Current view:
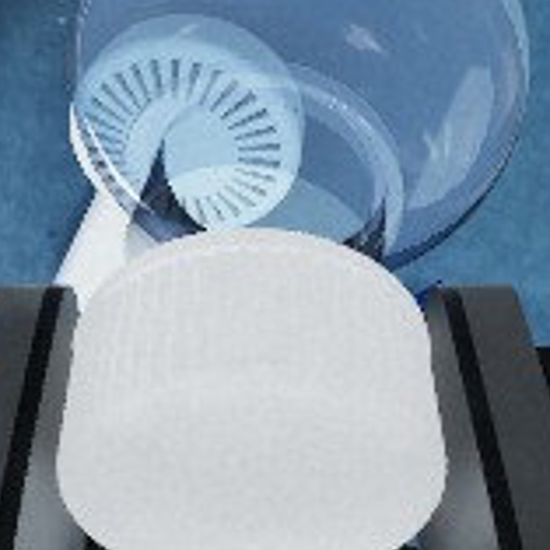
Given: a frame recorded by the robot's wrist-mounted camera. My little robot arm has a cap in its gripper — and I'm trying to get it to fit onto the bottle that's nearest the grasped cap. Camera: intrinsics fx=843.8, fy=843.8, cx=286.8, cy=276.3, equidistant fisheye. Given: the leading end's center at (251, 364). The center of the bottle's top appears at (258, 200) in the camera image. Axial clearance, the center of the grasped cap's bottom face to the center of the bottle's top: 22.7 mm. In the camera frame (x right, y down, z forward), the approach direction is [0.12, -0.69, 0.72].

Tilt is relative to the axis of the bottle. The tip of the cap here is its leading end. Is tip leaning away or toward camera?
away
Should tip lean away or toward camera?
toward
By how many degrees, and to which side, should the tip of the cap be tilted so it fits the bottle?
8° to the right
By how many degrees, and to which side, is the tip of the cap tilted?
8° to the left
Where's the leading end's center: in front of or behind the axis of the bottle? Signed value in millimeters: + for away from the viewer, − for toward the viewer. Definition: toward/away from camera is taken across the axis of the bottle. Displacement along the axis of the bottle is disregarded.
0
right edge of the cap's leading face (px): (420, 381)
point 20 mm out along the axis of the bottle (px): (226, 335)
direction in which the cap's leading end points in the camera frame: [-0.03, -0.68, 0.73]
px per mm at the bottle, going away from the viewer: 7.1
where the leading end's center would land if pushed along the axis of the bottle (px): (283, 205)
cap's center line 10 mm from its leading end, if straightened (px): (233, 456)
